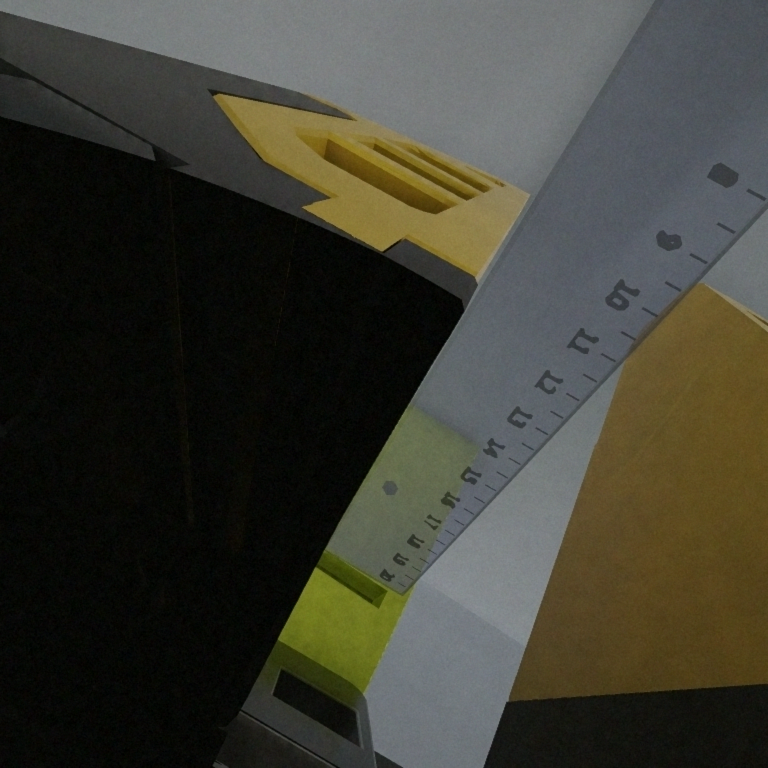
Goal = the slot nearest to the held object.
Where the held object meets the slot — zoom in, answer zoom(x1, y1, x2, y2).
zoom(230, 300, 630, 700)
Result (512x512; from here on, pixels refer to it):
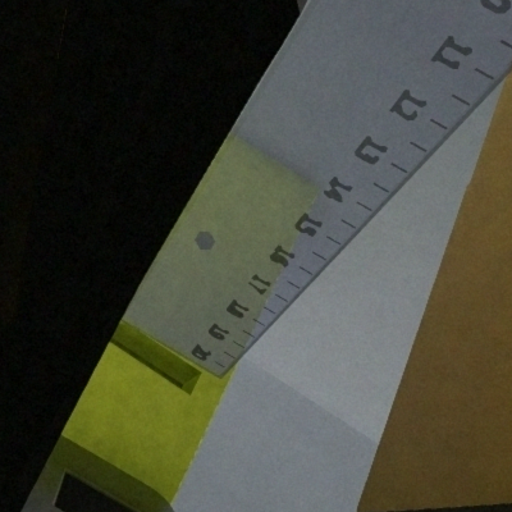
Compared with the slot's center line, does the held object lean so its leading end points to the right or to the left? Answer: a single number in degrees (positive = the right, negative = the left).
-7
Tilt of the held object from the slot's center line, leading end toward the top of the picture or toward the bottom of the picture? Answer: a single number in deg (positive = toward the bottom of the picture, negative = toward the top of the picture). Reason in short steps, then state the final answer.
Leading end at (170, 345)
50 mm back along its center line: (265, 220)
If it were straight, that would be at (238, 282)
The difference has a component of 68.8 px toward the top of the picture
At about 5.57 px/mm, that's 68.8 / 5.57 = 12.4 mm
Its rear end leans asin(12.4 / 50) = 14° that way, so its leading end points toward the bottom of the picture
So: 14
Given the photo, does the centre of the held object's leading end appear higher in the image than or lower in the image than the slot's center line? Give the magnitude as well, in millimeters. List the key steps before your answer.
Leading end at (170, 345), slot at (142, 348)
Gap along the axis ≈ 15.6 mm
Pushed straight in, it lands at (156, 359)
Its miss has a component of 9.8 px toward the bottom of the picture
Scale that way ≈ 4.19 px/mm
Offset = 9.8 / 4.19 = 2.3 mm
So: 2.3 mm lower
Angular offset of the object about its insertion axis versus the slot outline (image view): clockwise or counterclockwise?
counterclockwise
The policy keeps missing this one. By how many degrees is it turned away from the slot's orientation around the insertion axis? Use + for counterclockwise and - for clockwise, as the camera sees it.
3°
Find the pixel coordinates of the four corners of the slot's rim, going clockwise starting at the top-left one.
(97, 303), (202, 372), (190, 395), (83, 324)
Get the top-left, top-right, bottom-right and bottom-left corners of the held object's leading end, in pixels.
(121, 312), (223, 373), (220, 379), (117, 318)
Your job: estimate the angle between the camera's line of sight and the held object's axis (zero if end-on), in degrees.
33
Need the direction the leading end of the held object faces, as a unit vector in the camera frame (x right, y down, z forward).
[-0.37, 0.69, 0.62]
